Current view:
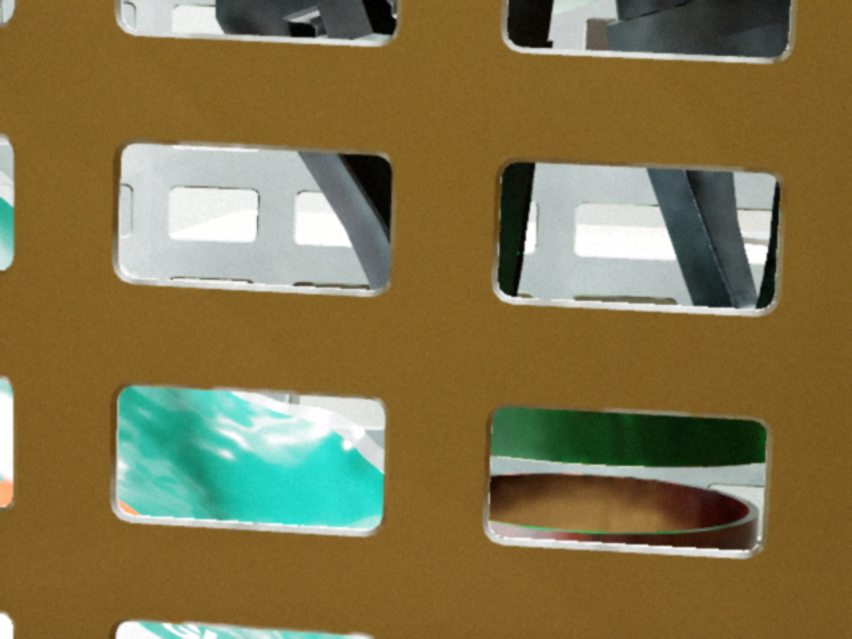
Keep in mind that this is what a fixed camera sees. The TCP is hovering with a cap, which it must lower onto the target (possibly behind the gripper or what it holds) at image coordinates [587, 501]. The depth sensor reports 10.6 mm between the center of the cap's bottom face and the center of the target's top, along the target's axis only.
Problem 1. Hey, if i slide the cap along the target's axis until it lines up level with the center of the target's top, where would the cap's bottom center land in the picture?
(605, 500)
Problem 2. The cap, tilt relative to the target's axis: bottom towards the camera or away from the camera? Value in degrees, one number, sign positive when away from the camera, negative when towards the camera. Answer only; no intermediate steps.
-1
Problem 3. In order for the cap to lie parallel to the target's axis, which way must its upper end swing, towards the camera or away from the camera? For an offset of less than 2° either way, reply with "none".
none
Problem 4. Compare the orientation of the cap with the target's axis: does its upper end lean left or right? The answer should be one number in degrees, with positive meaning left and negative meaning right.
0
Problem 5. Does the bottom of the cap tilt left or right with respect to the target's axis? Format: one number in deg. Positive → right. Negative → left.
0
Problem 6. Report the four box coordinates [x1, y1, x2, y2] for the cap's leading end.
[414, 416, 802, 468]
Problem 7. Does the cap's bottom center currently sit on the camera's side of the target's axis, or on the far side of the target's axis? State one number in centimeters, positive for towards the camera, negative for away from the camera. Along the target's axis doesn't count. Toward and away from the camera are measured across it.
-0.16
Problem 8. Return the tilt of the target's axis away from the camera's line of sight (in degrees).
80°
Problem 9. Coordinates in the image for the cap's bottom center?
(607, 440)
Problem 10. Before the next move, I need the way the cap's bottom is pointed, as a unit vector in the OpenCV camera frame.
[-0.03, 1.00, 0.08]
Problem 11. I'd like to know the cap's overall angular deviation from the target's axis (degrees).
1°
